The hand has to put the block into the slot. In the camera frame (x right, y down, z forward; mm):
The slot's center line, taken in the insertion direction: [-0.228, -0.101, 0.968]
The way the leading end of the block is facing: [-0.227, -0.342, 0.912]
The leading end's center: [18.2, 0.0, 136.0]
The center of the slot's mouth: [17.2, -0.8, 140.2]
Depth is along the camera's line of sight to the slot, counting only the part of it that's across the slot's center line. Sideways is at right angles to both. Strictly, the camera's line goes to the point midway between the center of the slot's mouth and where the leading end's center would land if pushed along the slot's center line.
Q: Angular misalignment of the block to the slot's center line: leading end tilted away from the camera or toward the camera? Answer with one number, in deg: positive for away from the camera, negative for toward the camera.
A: -4

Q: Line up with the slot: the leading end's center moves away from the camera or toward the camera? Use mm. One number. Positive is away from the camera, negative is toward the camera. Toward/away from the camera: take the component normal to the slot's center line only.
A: 0

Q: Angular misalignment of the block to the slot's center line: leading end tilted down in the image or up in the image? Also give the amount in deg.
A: up, 14°
